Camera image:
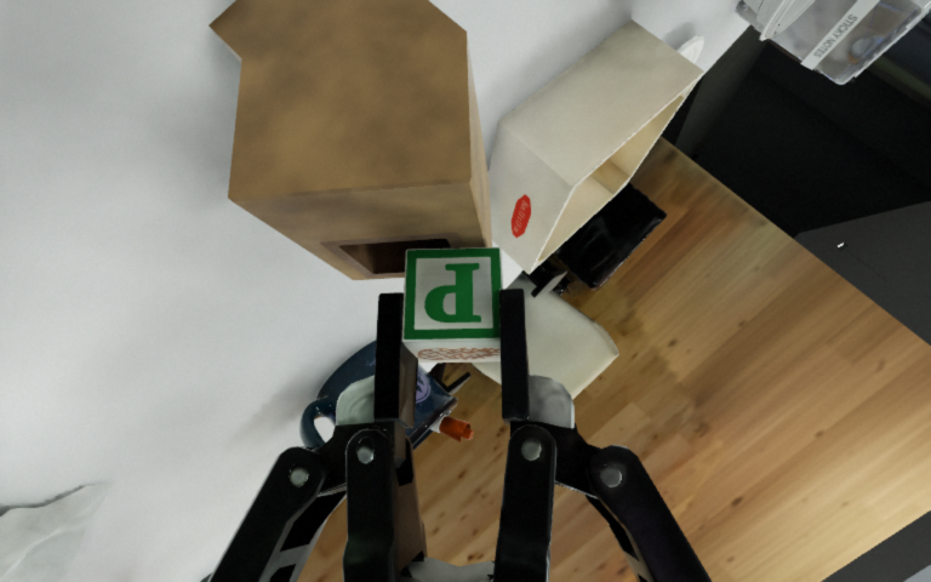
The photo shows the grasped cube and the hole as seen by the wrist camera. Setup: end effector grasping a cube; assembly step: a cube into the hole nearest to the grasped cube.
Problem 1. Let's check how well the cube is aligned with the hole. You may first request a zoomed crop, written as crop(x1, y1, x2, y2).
crop(310, 110, 700, 500)
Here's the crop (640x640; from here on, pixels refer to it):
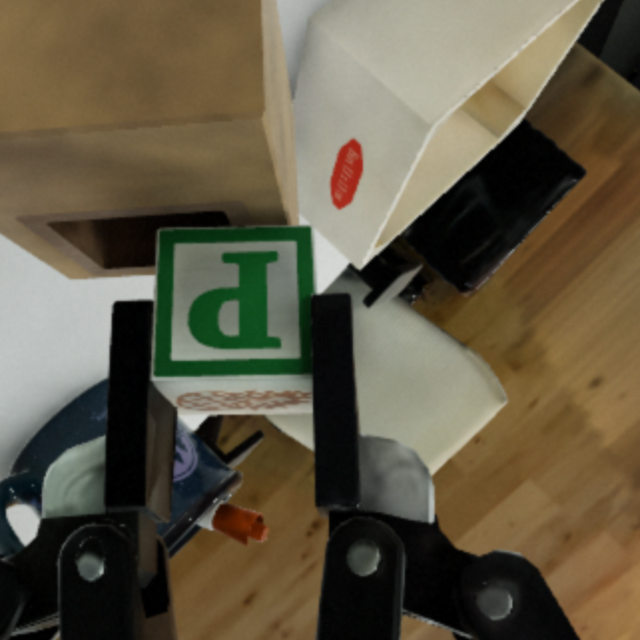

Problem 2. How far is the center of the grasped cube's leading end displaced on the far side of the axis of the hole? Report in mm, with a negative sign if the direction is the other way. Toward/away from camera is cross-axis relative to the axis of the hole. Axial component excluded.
+1.1

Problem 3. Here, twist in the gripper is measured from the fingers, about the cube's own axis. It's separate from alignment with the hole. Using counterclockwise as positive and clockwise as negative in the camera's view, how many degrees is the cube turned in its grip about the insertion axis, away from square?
-5.7°

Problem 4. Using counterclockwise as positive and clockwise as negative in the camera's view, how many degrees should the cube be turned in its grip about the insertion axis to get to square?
+5.7°

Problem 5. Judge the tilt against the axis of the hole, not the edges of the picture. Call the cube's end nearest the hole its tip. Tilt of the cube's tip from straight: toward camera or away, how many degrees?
Away, 8.4°

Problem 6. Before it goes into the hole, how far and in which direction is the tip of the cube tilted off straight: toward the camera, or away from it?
8.4° away from the camera
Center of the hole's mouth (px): (156, 243)
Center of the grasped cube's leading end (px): (239, 257)
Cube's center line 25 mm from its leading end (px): (239, 376)
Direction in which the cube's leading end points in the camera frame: [-0.01, -0.93, 0.37]
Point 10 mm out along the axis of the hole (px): (156, 291)
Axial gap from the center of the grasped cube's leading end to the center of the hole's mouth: 2.7 mm
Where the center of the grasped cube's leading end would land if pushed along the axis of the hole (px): (238, 244)
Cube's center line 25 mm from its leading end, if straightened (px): (242, 379)
